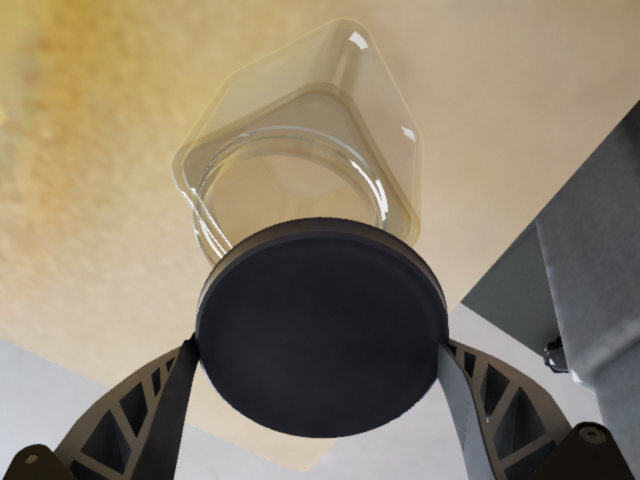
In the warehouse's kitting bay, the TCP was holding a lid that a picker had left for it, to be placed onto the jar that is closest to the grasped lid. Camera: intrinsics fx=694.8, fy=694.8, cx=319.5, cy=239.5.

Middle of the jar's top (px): (285, 235)
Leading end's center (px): (321, 327)
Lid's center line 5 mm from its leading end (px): (321, 337)
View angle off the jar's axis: 35 degrees
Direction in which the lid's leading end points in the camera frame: [0.00, -0.47, 0.88]
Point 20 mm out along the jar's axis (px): (273, 270)
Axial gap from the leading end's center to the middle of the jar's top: 38.4 mm
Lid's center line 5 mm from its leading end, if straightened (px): (319, 339)
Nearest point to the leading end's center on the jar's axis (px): (262, 307)
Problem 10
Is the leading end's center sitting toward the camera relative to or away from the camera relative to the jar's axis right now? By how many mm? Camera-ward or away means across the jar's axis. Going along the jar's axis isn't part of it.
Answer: Away, 1.7 mm
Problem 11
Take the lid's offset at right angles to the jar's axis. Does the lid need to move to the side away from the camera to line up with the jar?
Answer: No
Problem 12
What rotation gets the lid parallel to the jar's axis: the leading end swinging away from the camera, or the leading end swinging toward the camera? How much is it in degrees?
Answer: Toward, 8 degrees
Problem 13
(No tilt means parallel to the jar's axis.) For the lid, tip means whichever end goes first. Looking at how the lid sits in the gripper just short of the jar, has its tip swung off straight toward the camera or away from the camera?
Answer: Its tip has swung 8° away from the camera.
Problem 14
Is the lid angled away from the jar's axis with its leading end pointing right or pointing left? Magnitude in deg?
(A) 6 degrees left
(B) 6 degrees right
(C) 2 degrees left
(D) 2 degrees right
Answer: A
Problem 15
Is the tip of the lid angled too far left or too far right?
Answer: Too far left
